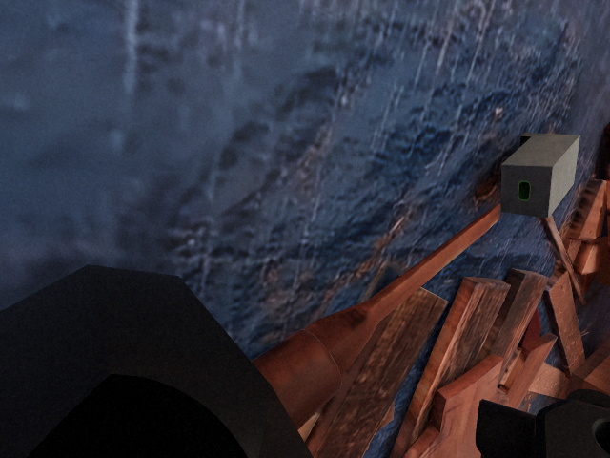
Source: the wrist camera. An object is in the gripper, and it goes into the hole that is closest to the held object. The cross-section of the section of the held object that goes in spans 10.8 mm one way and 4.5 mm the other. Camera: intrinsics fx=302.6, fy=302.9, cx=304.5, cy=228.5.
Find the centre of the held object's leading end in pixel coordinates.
(499, 211)

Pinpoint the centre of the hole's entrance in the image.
(524, 190)

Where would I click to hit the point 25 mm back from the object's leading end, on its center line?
(472, 231)

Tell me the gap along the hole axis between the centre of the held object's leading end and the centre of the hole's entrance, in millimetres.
26

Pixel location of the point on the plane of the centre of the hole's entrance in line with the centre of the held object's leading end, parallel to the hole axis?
(517, 191)

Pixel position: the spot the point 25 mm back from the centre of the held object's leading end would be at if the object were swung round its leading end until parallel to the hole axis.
(479, 232)

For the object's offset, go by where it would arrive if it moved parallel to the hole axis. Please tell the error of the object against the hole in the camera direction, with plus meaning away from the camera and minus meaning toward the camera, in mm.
+2 mm

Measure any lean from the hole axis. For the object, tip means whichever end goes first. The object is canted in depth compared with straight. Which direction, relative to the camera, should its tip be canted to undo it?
Away from the camera

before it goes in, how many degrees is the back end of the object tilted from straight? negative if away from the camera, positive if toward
-5°

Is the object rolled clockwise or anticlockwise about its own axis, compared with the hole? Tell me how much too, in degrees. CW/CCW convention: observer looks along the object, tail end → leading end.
1° clockwise

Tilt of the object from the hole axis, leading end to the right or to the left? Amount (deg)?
7° right
